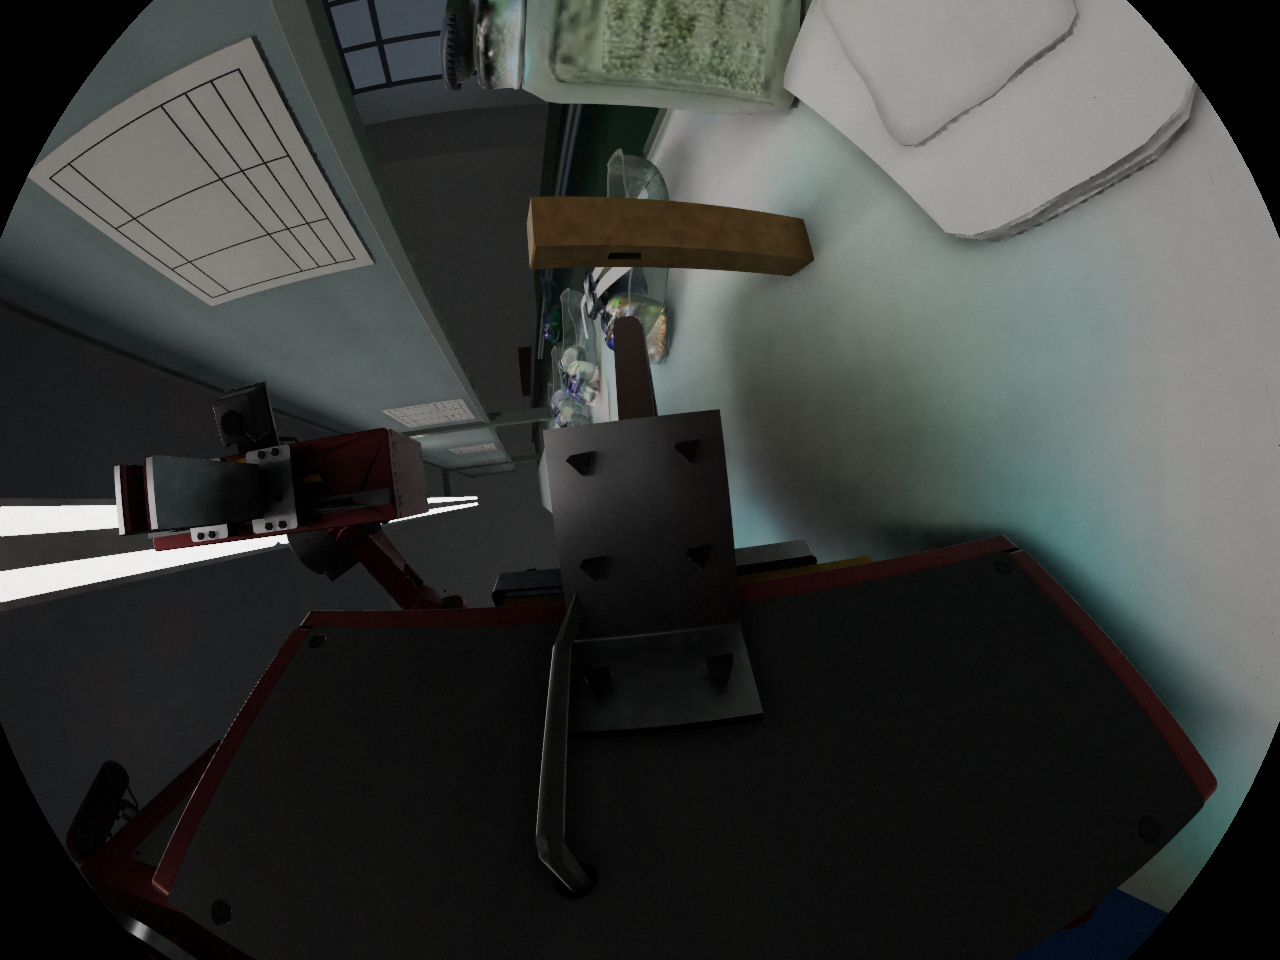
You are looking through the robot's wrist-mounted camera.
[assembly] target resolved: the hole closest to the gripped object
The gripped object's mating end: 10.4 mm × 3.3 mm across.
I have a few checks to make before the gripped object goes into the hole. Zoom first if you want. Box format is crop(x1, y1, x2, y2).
crop(490, 230, 690, 430)
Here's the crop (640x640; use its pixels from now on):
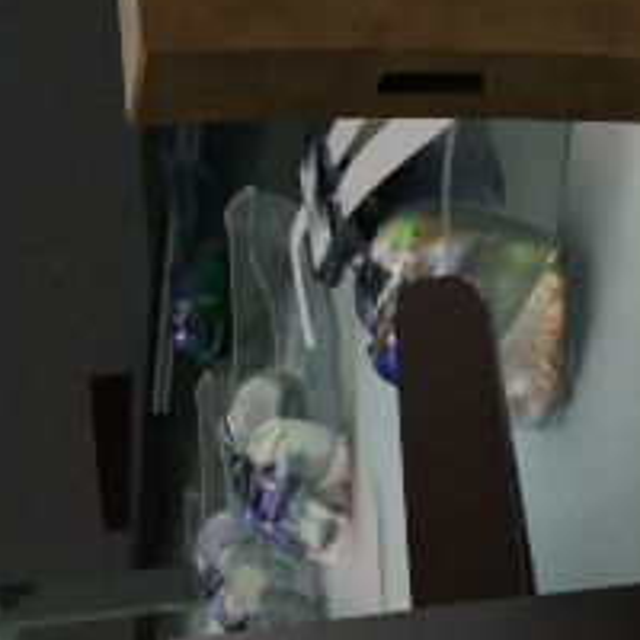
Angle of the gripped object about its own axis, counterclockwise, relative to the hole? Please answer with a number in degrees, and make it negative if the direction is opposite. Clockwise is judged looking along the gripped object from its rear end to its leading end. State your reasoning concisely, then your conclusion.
Across its leading end, its midline runs from (402, 281) to (477, 271)
Matched to the hole, that would run from (403, 280) to (476, 273)
So it's rolled about 31° counterclockwise
So: +31
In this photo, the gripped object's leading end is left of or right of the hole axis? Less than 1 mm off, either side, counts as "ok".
left
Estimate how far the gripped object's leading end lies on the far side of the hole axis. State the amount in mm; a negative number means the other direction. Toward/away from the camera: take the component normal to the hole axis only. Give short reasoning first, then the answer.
Leading end at (439, 276), hole at (436, 83)
Gap along the axis ≈ 17.5 mm
Pushed straight in, it lands at (418, 121)
Its miss has a component of 35.6 px farther from the camera
Scale that way ≈ 4.28 px/mm
Offset = 35.6 / 4.28 = 8.3 mm
So: +8.3
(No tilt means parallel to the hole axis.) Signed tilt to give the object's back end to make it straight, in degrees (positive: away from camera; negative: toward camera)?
-17°
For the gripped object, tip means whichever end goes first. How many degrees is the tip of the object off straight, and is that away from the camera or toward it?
17°, toward the camera
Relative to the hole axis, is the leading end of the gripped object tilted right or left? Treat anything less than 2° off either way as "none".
none
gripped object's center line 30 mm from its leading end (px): (473, 569)
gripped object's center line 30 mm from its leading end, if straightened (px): (479, 568)
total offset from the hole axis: 8.6 mm
